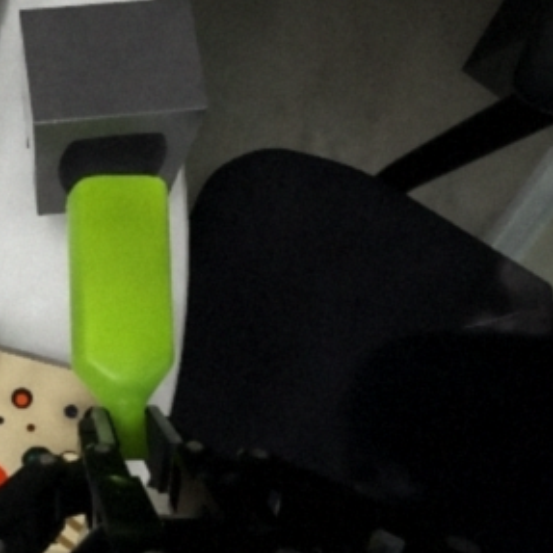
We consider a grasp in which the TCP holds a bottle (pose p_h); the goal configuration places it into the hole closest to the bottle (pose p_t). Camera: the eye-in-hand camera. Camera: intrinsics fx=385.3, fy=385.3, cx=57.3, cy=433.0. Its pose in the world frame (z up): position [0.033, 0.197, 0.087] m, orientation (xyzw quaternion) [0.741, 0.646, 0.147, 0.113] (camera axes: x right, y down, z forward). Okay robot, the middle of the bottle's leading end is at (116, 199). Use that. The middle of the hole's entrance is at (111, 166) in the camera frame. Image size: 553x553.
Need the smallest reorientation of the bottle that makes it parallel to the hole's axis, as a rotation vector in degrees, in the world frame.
[-2, 0, 5]

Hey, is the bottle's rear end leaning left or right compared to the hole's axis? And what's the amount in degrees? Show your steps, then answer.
Leading end at (116, 199)
50 mm back along its center line: (120, 307)
If it were straight, that would be at (131, 306)
The difference has a component of 11.2 px left
At about 2.34 px/mm, that's 11.2 / 2.34 = 4.8 mm
Its rear end leans asin(4.8 / 50) = 6° that way, so its leading end points right
Final answer: left, 6°

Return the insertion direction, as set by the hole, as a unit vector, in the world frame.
[-0.89, 0.02, -0.45]

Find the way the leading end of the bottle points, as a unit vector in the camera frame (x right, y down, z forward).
[-0.02, -1.00, 0.08]

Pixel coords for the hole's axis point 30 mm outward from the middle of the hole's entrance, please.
(120, 228)

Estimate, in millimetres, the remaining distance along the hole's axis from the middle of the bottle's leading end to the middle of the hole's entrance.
16.3 mm

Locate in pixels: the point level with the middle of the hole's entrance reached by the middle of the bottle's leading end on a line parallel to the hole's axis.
(111, 165)

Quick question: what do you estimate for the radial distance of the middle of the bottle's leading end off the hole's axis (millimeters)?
0.2 mm
